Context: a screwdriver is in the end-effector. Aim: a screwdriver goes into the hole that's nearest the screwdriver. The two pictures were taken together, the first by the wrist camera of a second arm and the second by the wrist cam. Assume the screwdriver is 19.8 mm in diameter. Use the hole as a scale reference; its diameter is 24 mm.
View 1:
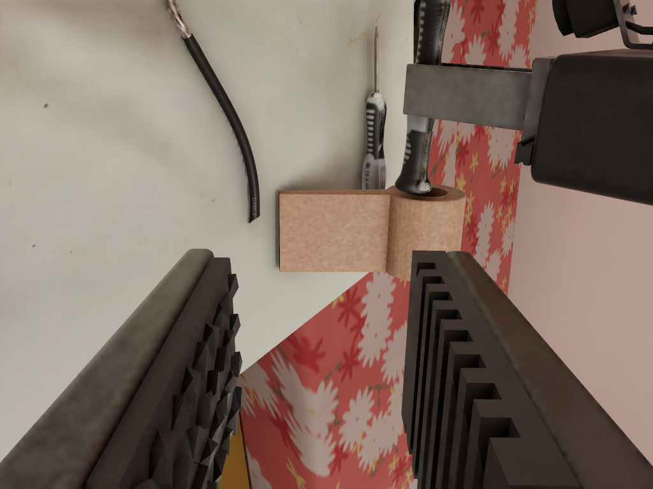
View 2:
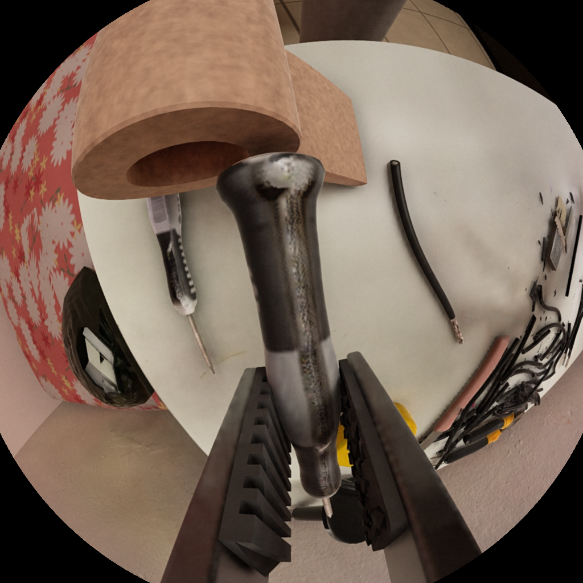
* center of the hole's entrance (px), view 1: (425, 191)
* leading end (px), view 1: (412, 189)
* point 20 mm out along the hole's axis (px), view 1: (428, 155)
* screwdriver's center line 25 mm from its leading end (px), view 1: (418, 143)
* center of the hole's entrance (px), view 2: (187, 167)
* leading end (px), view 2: (268, 167)
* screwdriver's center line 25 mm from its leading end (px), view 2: (290, 299)
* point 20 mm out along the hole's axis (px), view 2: (203, 267)
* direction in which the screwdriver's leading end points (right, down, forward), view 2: [-0.16, -0.96, -0.24]
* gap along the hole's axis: 4 mm
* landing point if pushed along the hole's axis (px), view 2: (265, 150)
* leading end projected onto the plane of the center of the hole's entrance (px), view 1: (412, 196)
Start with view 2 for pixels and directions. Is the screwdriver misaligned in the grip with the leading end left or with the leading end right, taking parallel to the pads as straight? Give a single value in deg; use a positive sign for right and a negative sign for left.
0.7
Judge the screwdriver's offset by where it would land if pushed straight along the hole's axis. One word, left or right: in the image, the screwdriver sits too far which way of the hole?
right
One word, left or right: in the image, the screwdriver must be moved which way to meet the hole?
left
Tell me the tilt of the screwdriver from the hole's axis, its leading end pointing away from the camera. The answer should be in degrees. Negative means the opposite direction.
3.7
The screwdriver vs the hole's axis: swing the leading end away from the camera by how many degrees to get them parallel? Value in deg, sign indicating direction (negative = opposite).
-3.7
